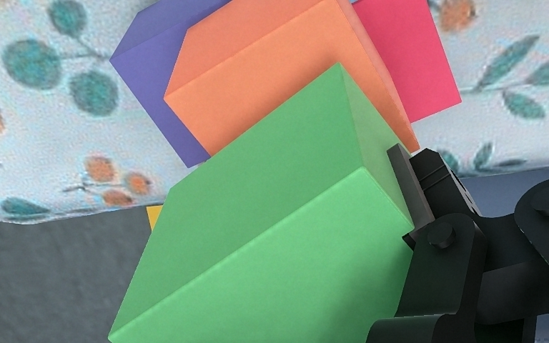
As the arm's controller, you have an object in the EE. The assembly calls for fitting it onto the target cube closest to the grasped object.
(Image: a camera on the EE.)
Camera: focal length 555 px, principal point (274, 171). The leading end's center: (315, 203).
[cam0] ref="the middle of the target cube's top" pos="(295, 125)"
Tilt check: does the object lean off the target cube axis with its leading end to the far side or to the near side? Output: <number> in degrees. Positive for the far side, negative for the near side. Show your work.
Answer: If it were straight, the object would be seen about 38° from end-on
It's seen about 31° from end-on
Its rear end leans 38 - 31 = 7° to the near side, so its leading end points to the far side
Final answer: 7

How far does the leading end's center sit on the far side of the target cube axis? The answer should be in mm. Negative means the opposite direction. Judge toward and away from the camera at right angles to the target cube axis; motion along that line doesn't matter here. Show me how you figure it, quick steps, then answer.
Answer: Leading end at (315, 203), target cube at (295, 125)
Gap along the axis ≈ 30.0 mm
Pushed straight on, it lands at (310, 155)
Its miss has a component of 31.1 px to the far side
Scale that way ≈ 2.25 px/mm
Offset = 31.1 / 2.25 = 13.8 mm
Final answer: 13.8

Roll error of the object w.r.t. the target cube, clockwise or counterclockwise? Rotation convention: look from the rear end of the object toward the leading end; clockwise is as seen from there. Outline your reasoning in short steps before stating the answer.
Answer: Across its leading end, its midline runs from (236, 255) to (403, 144)
Matched to the target cube, that would run from (229, 247) to (410, 154)
So it's rolled about 7° counterclockwise
Final answer: Counterclockwise

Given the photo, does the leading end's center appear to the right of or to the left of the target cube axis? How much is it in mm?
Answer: 4.6 mm right

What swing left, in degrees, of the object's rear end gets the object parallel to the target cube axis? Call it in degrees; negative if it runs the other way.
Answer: -1

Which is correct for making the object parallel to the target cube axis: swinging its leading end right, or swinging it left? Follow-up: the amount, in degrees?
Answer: 1° left

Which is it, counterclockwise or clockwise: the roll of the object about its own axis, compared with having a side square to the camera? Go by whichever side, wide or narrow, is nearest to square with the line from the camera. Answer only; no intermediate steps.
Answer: Counterclockwise

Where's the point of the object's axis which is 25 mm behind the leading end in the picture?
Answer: (317, 245)

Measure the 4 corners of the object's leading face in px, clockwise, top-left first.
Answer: (169, 188), (338, 60), (460, 217), (296, 314)

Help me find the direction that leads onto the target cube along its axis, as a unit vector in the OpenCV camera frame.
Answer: [0.00, -0.57, 0.82]

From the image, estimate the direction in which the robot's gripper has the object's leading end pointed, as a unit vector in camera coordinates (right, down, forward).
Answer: [0.04, -0.46, 0.89]

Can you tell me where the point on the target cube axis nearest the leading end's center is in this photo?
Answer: (298, 171)

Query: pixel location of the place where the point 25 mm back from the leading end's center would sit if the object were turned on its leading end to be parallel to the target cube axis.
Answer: (320, 253)
